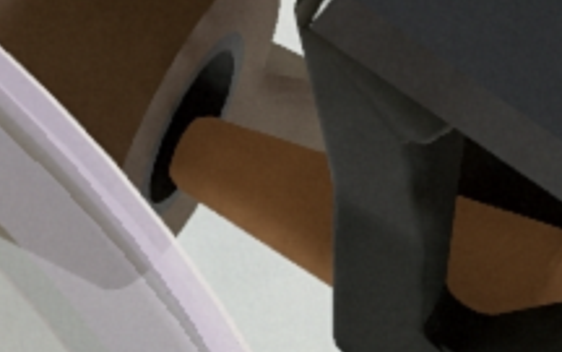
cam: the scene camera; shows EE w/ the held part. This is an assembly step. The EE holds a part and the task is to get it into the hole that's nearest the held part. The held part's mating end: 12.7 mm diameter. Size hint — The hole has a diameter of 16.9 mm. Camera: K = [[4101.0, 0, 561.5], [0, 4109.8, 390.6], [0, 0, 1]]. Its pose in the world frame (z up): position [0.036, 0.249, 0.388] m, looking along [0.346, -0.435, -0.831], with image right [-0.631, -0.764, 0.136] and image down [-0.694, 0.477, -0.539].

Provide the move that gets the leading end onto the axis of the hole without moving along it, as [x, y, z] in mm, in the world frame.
[2.3, -5.2, -4.6]
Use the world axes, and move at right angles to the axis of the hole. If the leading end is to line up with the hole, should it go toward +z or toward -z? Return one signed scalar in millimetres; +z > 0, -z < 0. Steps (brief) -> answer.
Move toward the bottom of the picture ≈ -2.2 mm, along [-0.33, 0.76, -0.55]
Move further from the camera ≈ 7.0 mm, along [0.22, -0.51, -0.83]
z: -2.2 × -0.55 + 7.0 × -0.83 = -4.6 mm
Answer: -4.6
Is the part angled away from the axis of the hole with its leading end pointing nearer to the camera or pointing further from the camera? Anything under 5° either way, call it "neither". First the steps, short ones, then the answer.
If it were straight, the part would be seen about 76° from end-on
It's seen about 74° from end-on
Its back end leans 76 - 74 = 2° nearer to the camera, so its leading end points further from the camera
Answer: neither
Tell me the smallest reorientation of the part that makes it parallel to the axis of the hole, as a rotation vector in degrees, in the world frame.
[1, -2, 0]
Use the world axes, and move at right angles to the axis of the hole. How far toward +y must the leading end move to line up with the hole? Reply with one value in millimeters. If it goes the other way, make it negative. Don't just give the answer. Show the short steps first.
Move toward the bottom of the picture ≈ -2.2 mm, along [-0.33, 0.76, -0.55]
Move further from the camera ≈ 7.0 mm, along [0.22, -0.51, -0.83]
y: -2.2 × 0.76 + 7.0 × -0.51 = -5.2 mm
Answer: -5.2
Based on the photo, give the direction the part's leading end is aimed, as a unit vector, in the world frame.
[0.91, 0.41, -0.03]
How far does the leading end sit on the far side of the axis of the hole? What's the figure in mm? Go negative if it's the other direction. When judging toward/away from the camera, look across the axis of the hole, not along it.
-7.0
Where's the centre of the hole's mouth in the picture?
[192, 126]
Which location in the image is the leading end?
[183, 147]
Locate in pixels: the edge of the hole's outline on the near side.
[172, 116]
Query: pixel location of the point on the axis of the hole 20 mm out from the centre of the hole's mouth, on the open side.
[367, 215]
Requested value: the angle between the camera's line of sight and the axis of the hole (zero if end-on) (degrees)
75°
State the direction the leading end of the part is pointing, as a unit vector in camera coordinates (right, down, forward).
[-0.89, -0.42, 0.17]
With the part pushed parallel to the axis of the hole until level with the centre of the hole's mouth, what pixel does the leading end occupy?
[166, 138]
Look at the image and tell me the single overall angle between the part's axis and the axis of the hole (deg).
2°
